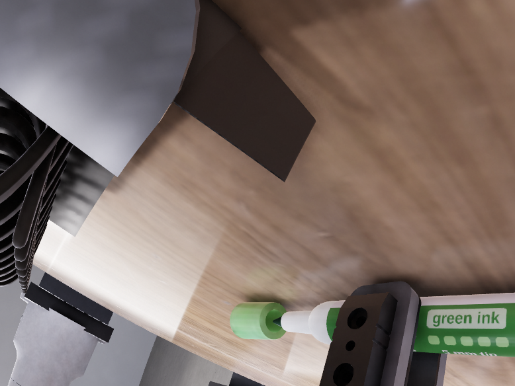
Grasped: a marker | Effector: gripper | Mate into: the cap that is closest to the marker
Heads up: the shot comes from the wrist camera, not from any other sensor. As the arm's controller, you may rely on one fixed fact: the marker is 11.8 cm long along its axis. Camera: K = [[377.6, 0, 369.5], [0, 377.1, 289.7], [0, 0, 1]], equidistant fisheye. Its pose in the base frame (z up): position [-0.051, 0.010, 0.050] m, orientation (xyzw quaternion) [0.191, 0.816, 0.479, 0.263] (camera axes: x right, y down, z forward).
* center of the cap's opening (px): x=274, y=321
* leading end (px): x=275, y=321
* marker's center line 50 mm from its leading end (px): x=374, y=323
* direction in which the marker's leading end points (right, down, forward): [-0.82, 0.04, 0.57]
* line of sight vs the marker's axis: 40.5 degrees
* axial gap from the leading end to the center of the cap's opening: 1 mm
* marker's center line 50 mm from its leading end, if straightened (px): x=370, y=321

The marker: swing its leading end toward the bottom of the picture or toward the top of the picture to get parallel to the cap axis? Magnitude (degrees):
down, 0.8 degrees

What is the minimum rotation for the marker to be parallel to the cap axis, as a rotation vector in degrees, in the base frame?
[0, 0, 3]

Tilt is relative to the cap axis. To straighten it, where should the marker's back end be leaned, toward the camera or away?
It should be leaned toward the camera.

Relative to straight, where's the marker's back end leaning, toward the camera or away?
It's leaning away from the camera.

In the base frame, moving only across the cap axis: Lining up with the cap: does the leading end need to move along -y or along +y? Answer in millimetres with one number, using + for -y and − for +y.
0
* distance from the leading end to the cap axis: 0 mm
